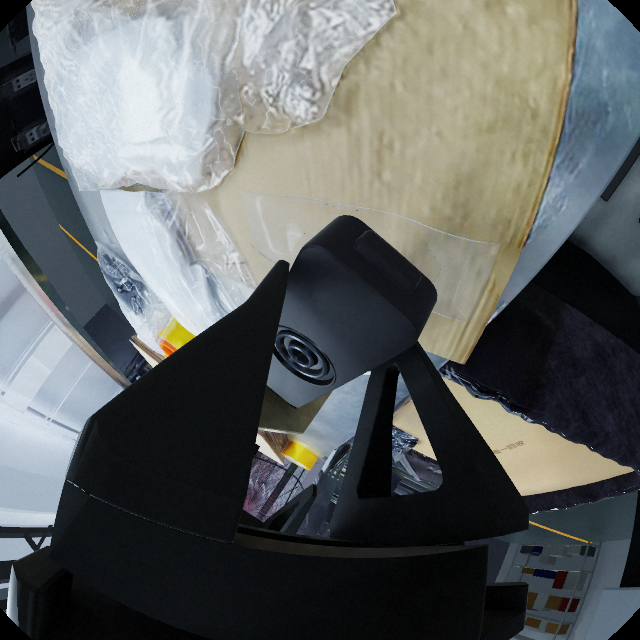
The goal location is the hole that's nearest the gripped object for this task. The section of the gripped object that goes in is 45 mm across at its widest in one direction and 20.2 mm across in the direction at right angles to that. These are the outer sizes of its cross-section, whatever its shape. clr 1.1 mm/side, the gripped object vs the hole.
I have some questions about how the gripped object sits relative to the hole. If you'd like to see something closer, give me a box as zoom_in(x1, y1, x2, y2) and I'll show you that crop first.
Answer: zoom_in(220, 230, 470, 480)
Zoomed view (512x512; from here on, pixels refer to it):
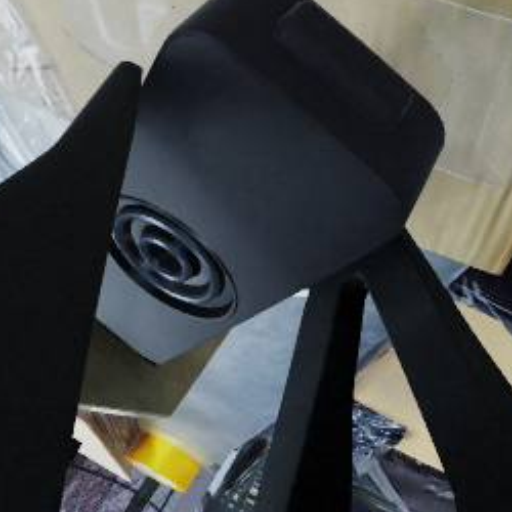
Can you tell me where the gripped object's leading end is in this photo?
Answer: [120, 300]
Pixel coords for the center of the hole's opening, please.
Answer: [120, 297]
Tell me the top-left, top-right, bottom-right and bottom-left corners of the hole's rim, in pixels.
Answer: [86, 228], [193, 317], [156, 368], [43, 275]
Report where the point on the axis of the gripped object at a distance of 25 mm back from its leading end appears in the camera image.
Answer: [140, 279]
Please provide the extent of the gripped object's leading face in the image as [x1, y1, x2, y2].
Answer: [55, 240, 183, 361]
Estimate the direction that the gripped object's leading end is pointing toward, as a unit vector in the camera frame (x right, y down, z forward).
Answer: [-0.36, 0.41, 0.84]
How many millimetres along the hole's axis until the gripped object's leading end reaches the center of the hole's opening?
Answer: 7 mm
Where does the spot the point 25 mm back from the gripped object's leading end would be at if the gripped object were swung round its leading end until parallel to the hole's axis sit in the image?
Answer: [141, 280]
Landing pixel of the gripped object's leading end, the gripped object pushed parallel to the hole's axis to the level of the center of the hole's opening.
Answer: [114, 305]
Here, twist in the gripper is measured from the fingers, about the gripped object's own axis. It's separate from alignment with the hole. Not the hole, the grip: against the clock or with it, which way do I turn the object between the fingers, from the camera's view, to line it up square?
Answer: against
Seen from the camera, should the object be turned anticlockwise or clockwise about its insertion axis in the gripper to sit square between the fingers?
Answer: Anticlockwise
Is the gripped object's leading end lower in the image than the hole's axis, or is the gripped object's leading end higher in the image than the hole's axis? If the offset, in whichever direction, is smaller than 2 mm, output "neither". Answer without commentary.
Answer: Lower
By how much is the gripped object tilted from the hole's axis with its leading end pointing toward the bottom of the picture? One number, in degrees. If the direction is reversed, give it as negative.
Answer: 1.0
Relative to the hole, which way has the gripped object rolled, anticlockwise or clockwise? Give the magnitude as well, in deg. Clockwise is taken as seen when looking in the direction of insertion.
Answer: 0.7° clockwise
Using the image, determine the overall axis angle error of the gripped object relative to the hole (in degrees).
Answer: 1.0
